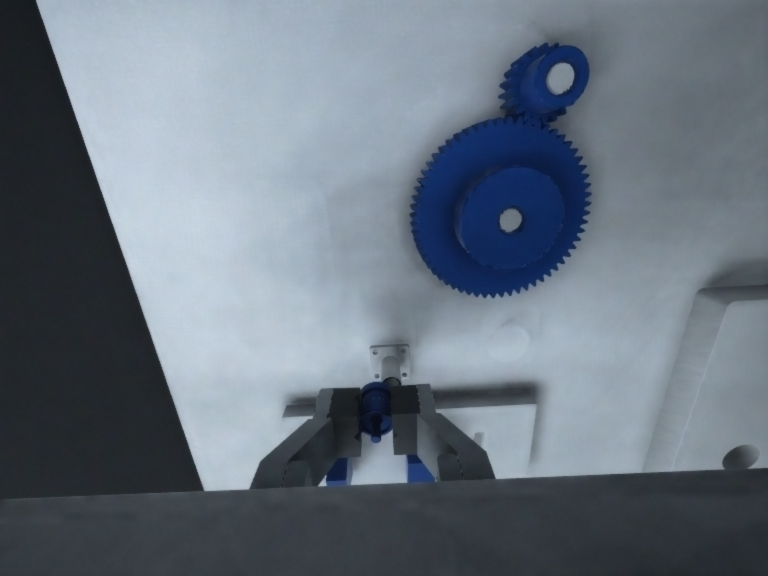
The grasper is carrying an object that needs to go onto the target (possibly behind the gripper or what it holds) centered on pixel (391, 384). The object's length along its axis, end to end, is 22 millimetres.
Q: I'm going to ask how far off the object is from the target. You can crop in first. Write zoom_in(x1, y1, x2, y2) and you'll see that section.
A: zoom_in(320, 360, 420, 460)
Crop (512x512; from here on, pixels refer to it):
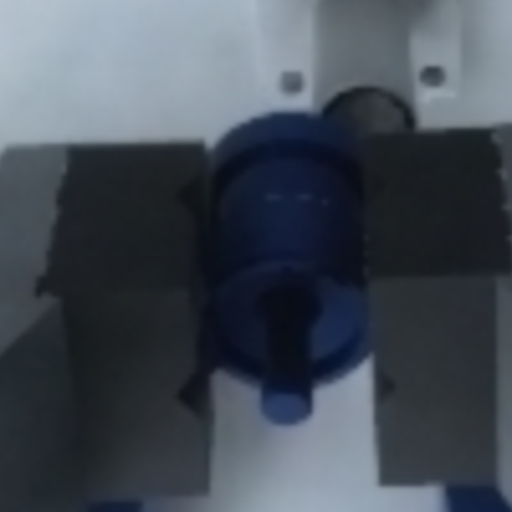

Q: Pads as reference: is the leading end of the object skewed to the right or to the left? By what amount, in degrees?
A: 0°

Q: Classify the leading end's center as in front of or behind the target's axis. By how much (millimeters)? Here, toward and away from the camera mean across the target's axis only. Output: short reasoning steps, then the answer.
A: Leading end at [290, 180], target at [365, 127]
Gap along the axis ≈ 4.5 mm
Pushed straight on, it lands at [290, 143]
Its miss has a component of 13.9 px away from the viewer
Scale that way ≈ 10.56 px/mm
Offset = 13.9 / 10.56 = 1.3 mm
Final answer: 1.3 mm behind

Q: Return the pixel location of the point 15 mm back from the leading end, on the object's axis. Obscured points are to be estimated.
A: [288, 331]

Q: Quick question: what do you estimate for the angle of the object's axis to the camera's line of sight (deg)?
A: 41

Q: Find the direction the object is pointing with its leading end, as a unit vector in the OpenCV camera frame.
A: [-0.01, -0.39, 0.92]

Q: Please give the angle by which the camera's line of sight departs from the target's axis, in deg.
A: 37
